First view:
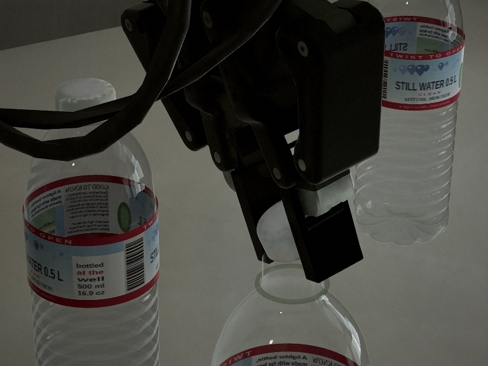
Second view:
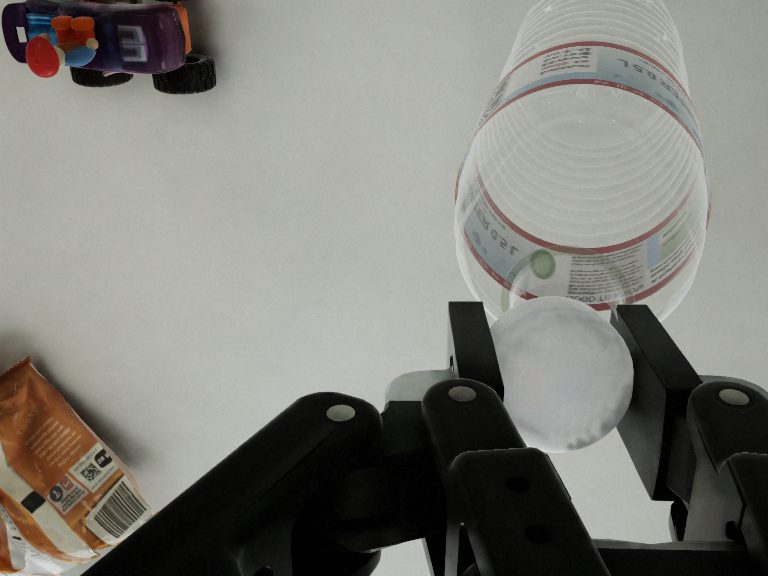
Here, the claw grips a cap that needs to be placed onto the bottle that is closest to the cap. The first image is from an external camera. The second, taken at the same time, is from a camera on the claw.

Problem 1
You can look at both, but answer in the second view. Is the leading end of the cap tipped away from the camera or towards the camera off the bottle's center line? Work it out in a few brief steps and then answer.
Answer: Leading end at (549, 366)
10 mm back along its center line: (559, 381)
If it were straight, that would be at (543, 398)
The difference has a component of 16.2 px towards the camera
At about 4.29 px/mm, that's 16.2 / 4.29 = 3.8 mm
Its tail end leans asin(3.8 / 10) = 22° that way, so its leading end points away from the camera
Answer: Away
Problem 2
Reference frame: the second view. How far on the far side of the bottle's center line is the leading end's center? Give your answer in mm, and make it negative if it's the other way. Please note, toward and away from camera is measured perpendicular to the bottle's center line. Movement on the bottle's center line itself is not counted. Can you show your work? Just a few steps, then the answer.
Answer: The second view: leading end at (549, 366), bottle at (561, 330)
The first view: leading end at (302, 238), bottle at (292, 258)
Let g be the gap along the axis, d the offset away from the second view's camera, and s the offset to the right in the second view
s ≈ -1.1 mm
In the second view it looks 7.3 mm out along the axis: 0.56 g + 0.83 d = 7.3
In the first view it looks 7.5 mm out along the axis: 0.86 g + 0.28 d + 0.42 s = 7.5
Solving: g = 8.2 mm, d = 3.3 mm
Answer: 3.3
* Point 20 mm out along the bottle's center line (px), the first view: (293, 210)
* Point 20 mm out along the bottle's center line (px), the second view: (551, 391)
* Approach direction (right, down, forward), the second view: [0.27, -0.51, 0.82]
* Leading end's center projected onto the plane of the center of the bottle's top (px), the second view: (553, 343)
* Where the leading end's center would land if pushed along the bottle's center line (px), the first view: (302, 257)
